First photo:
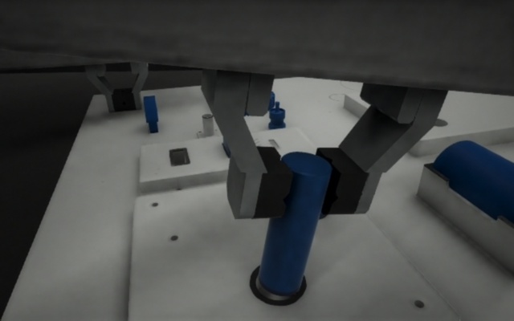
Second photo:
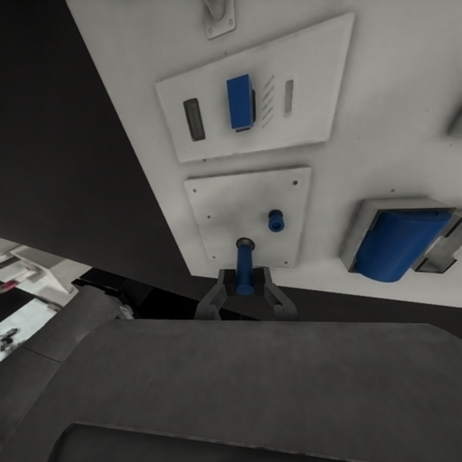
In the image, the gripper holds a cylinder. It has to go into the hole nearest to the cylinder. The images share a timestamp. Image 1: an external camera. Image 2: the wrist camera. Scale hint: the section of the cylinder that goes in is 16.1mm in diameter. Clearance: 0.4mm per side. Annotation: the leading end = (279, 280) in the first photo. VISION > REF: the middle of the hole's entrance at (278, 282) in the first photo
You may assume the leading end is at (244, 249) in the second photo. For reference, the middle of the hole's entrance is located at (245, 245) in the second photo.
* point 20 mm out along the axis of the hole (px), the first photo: (279, 242)
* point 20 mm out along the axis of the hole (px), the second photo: (242, 257)
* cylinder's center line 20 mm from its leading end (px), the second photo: (244, 262)
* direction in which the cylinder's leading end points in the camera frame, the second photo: [0.08, -0.55, 0.83]
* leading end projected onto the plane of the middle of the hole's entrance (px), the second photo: (245, 247)
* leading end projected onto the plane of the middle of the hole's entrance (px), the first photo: (279, 288)
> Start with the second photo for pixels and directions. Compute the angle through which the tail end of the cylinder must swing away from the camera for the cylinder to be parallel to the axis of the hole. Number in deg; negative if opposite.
+2
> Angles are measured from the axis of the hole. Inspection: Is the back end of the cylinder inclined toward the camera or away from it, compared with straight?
The back end is inclined 2° toward the camera.
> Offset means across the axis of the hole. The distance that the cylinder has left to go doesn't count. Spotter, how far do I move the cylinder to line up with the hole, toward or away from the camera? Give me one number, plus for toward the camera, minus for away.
+3.2 mm
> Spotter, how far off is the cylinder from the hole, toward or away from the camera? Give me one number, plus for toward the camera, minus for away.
-3.2 mm
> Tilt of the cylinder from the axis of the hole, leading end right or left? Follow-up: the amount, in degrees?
9 degrees left
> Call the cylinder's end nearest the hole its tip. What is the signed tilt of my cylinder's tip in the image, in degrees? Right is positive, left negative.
-9°
